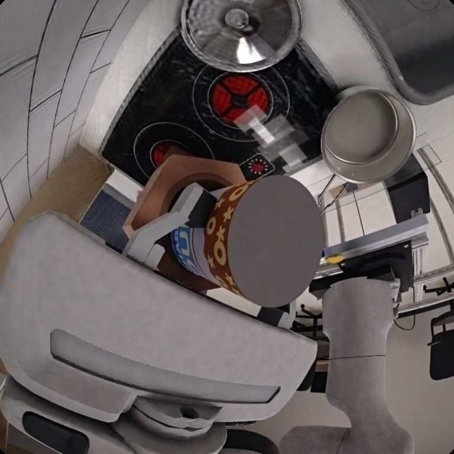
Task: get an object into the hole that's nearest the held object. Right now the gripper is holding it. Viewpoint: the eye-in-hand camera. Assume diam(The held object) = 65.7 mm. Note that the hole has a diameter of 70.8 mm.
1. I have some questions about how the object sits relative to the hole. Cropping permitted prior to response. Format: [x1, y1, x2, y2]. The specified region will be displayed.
[100, 110, 310, 320]
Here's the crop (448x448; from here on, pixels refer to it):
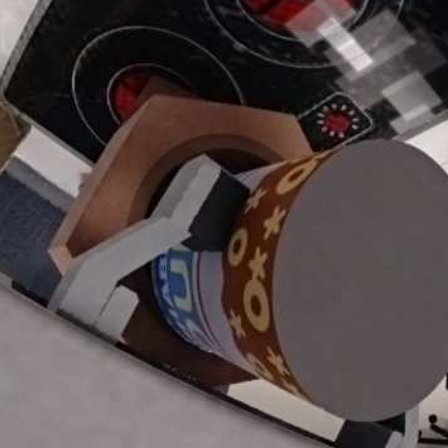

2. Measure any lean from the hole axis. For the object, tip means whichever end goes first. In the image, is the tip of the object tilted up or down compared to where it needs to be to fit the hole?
up

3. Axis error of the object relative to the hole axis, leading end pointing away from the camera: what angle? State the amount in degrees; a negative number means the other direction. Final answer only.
4

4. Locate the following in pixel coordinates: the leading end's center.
(238,265)

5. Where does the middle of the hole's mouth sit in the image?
(233,242)

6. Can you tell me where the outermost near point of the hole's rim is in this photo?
(142,245)

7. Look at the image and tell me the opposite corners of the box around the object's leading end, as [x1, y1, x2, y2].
[150, 176, 312, 354]

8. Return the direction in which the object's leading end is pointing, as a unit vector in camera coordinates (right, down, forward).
[-0.50, -0.02, 0.87]

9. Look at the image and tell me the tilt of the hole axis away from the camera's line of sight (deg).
29 degrees

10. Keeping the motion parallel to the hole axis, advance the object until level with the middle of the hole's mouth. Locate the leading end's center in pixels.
(234,265)
